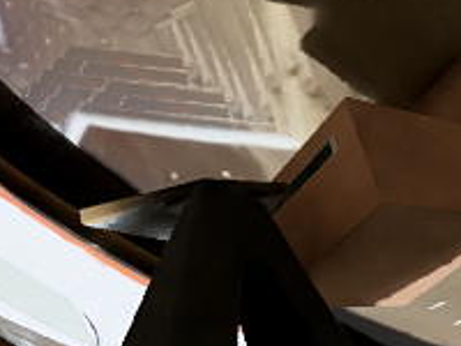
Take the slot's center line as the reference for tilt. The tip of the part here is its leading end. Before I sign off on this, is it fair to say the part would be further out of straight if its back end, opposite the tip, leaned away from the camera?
No
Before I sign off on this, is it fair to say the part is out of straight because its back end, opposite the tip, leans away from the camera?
No
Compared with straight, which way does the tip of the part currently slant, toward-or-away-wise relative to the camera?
Away from the camera
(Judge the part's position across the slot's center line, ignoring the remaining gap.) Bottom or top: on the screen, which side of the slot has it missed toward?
bottom
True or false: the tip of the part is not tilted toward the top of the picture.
False
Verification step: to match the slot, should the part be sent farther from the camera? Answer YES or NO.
NO
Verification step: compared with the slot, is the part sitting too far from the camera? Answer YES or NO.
YES
